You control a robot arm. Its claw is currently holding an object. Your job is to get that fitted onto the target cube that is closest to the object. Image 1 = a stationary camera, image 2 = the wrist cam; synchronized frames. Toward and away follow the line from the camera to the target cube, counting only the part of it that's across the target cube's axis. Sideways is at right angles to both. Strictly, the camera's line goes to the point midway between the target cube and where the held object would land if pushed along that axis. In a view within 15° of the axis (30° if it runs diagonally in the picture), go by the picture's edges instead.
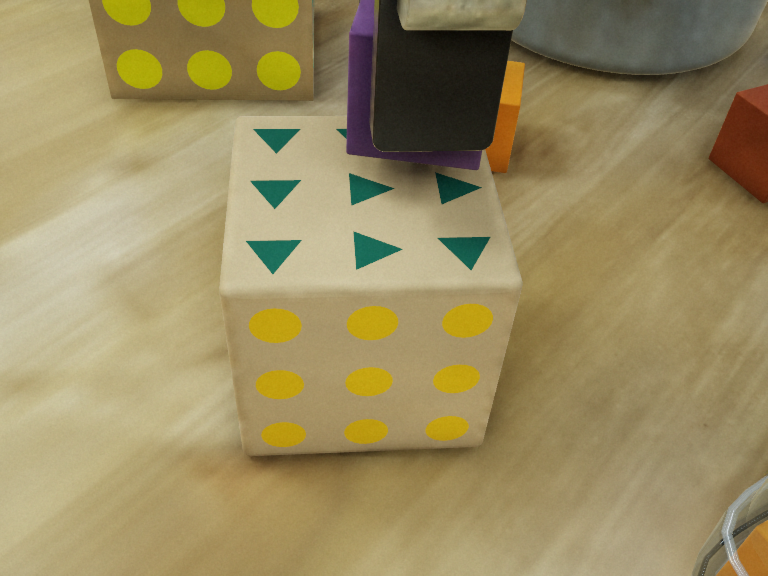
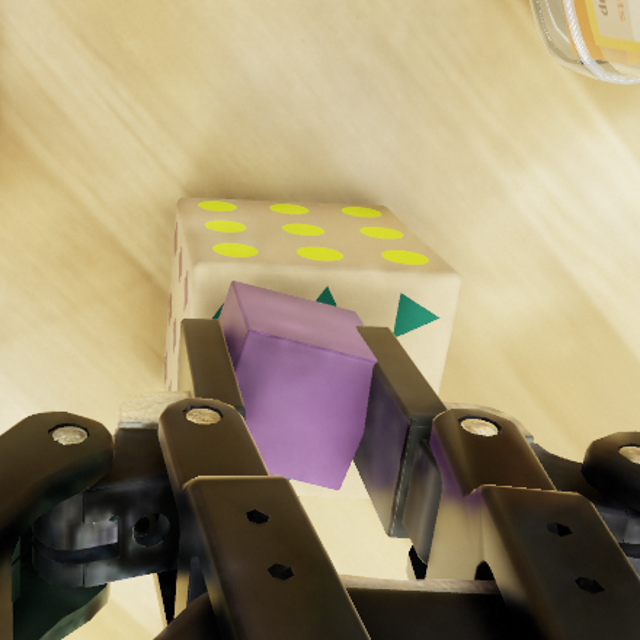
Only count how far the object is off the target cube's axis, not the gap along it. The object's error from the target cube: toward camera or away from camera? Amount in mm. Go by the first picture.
Away from camera, 12 mm.
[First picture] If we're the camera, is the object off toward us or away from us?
away from us
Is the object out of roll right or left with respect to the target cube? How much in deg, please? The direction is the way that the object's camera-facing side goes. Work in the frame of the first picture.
left, 12°
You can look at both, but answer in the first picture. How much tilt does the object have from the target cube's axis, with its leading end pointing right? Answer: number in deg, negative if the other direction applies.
0
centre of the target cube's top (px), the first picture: [365, 188]
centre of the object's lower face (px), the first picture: [418, 126]
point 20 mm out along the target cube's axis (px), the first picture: [368, 101]
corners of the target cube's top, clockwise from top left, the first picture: [235, 112], [476, 112], [525, 282], [218, 289]
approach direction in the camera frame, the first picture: [-0.05, 0.69, 0.72]
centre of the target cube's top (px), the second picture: [311, 390]
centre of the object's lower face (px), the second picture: [272, 353]
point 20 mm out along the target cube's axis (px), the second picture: [333, 438]
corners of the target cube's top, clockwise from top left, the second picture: [194, 264], [465, 276], [417, 504], [174, 492]
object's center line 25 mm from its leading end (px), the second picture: [295, 413]
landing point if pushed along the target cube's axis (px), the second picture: [267, 339]
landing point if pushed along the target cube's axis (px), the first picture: [415, 155]
